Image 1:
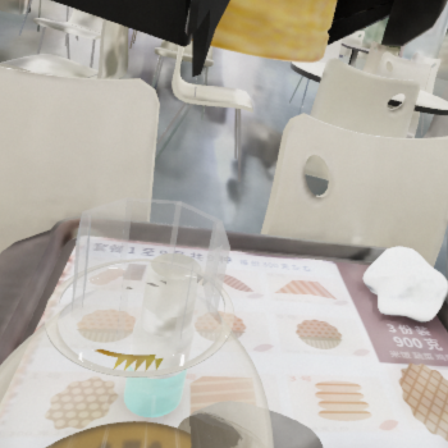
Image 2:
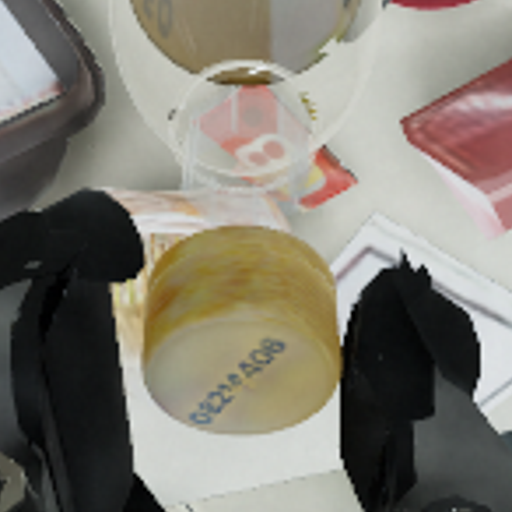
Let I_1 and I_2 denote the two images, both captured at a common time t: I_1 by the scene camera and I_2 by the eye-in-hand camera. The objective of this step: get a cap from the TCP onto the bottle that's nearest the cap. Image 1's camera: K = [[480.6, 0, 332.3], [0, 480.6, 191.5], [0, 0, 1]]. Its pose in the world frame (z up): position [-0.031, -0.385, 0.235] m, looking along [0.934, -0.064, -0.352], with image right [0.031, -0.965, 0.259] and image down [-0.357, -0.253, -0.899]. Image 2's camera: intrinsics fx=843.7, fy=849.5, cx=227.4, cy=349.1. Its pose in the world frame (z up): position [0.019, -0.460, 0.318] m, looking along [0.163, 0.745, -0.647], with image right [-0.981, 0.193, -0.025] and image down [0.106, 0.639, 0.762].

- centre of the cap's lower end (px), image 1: x=219, y=31
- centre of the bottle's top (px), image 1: x=157, y=229
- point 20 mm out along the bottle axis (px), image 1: x=175, y=110
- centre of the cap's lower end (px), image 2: x=240, y=295
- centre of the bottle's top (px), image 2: x=245, y=183
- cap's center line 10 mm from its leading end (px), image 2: x=241, y=344
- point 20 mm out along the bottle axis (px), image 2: x=243, y=259
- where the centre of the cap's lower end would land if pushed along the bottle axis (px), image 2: x=243, y=163
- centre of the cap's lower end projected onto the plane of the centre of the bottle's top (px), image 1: x=183, y=237
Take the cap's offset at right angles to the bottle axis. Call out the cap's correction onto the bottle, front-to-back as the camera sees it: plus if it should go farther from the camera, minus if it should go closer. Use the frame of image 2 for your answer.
+4 mm
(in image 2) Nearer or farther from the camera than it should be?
nearer
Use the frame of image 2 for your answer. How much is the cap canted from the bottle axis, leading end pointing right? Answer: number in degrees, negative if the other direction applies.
-1
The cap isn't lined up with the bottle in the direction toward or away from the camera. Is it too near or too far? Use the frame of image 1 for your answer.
Too near
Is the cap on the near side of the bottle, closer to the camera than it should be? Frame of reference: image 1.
Yes
